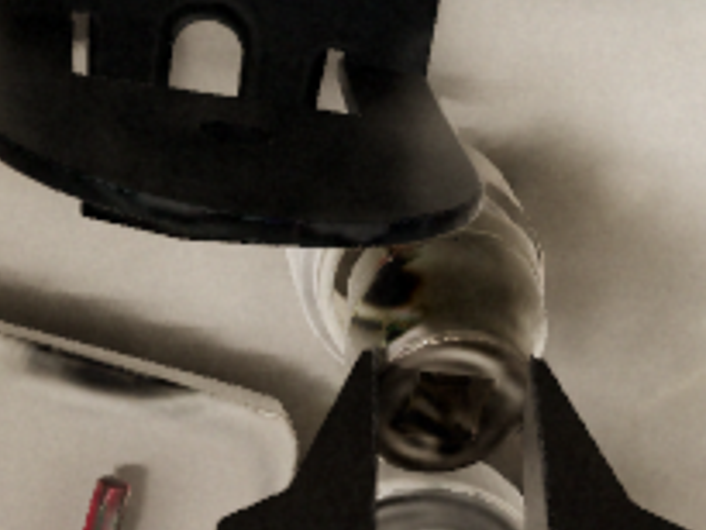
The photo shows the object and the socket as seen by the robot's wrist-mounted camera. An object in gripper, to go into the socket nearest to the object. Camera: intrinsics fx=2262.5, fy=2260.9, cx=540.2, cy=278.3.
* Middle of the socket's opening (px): [430, 291]
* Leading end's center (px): [444, 283]
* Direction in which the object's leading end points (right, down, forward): [-0.05, -0.56, 0.83]
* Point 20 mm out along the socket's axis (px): [457, 363]
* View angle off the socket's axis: 23 deg
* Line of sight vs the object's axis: 34 deg
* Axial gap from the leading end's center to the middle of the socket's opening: 15.3 mm
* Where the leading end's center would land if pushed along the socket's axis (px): [424, 232]

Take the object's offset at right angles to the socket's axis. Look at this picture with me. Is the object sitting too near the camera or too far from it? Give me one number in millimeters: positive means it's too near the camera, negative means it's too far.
+6.7 mm

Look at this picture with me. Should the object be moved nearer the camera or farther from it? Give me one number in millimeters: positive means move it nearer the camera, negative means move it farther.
-6.7 mm

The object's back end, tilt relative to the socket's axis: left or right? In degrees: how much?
Left, 11 deg

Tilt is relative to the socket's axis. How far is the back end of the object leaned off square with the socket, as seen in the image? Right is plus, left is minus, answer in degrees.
-11°

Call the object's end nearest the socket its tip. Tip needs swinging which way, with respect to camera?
Away from the camera.

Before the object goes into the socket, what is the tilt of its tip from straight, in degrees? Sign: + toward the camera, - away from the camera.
+10°
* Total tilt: 15 deg
